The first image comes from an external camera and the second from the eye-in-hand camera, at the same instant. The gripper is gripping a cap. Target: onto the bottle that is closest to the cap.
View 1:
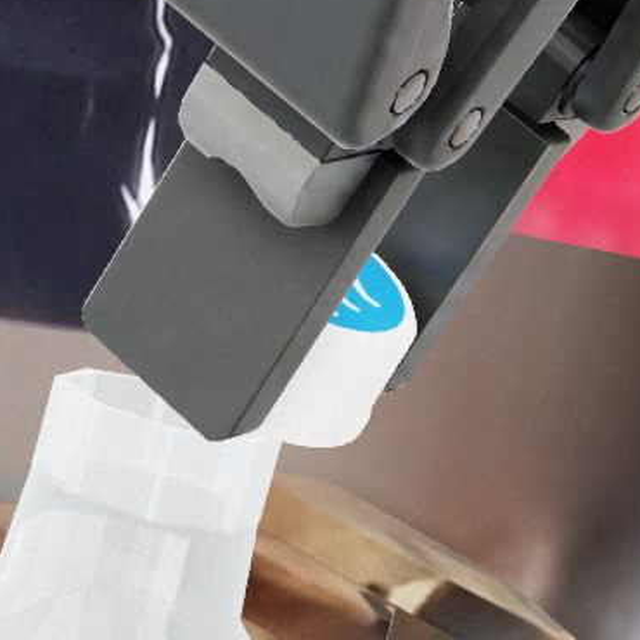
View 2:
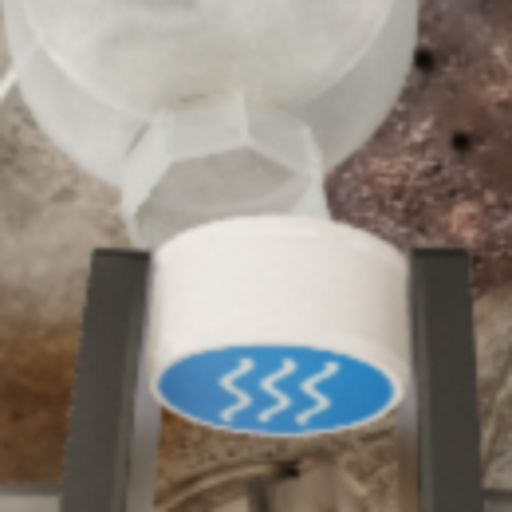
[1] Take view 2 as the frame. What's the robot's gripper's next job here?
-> Swing the cap's back end 8° to the right and 19° toward the viewer, pivoting on its leading end. Move the cap 5 mm to the left and 5 mm toward the viewer. Then guide it straight on.

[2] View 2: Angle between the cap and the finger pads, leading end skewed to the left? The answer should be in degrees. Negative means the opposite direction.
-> 0
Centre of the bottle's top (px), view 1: (169, 405)
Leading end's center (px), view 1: (241, 356)
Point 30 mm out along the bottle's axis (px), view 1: (240, 145)
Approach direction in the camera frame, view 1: [-0.26, 0.95, 0.14]
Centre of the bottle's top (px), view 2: (228, 224)
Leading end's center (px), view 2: (280, 285)
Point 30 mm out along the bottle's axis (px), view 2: (246, 409)
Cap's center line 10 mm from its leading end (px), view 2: (277, 361)
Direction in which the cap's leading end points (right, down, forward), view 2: [0.02, -0.78, 0.62]
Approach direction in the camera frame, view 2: [-0.11, -0.52, 0.85]
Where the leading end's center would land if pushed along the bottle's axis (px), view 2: (274, 248)
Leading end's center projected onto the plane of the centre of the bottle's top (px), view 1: (225, 415)

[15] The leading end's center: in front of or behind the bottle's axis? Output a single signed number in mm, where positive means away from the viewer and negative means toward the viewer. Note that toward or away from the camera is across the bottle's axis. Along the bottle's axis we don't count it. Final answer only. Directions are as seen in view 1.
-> 3

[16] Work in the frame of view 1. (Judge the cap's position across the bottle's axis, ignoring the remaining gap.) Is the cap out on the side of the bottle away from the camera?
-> Yes
